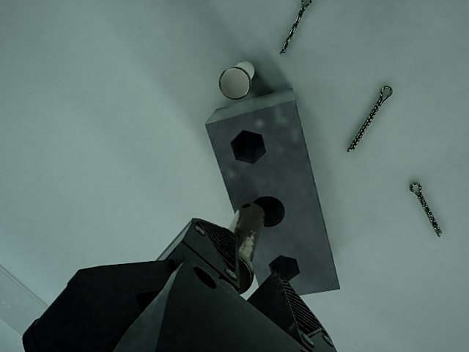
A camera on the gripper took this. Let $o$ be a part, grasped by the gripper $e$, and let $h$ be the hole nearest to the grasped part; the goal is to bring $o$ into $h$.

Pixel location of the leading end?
(251, 216)
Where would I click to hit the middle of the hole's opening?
(267, 211)
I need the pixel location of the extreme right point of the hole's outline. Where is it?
(284, 213)
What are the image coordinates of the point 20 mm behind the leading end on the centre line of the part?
(244, 230)
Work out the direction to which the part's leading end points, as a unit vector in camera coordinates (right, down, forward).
[0.23, -0.34, 0.91]
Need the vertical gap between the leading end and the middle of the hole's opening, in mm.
14.4
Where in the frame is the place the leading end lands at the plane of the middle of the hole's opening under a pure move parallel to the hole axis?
(252, 206)
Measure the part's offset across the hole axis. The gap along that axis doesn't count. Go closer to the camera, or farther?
Farther.
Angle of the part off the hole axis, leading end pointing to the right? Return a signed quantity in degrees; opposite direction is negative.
+7
